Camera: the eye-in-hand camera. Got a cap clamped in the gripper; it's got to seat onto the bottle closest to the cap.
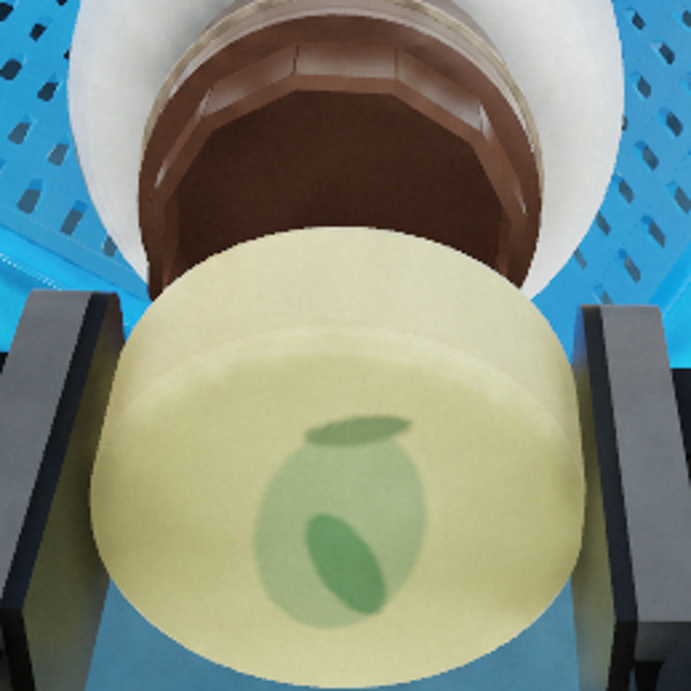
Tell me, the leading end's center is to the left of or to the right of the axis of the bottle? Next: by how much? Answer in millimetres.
1.8 mm right

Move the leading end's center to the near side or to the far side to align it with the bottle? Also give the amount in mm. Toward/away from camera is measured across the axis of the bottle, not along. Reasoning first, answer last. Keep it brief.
Leading end at (347, 405), bottle at (336, 257)
Gap along the axis ≈ 7.5 mm
Pushed straight on, it lands at (349, 368)
Its miss has a component of 110.1 px to the far side
Scale that way ≈ 10.28 px/mm
Offset = 110.1 / 10.28 = 10.7 mm
=> 10.7 mm to the near side

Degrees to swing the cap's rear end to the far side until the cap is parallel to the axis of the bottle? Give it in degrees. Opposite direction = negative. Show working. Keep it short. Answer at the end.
Leading end at (347, 405)
10 mm back along its center line: (342, 486)
If it were straight, that would be at (345, 459)
The difference has a component of 29.4 px to the far side
At about 10.92 px/mm, that's 29.4 / 10.92 = 2.7 mm
Its rear end leans asin(2.7 / 10) = 16° that way, so its leading end points to the near side
=> -16
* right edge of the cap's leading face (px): (574, 417)
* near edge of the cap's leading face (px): (359, 219)
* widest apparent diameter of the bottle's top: 384 px
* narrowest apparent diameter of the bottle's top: 352 px
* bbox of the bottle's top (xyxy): [146, 73, 526, 427]
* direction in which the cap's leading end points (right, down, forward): [-0.04, -0.58, 0.81]
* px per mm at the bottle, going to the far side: 10.5
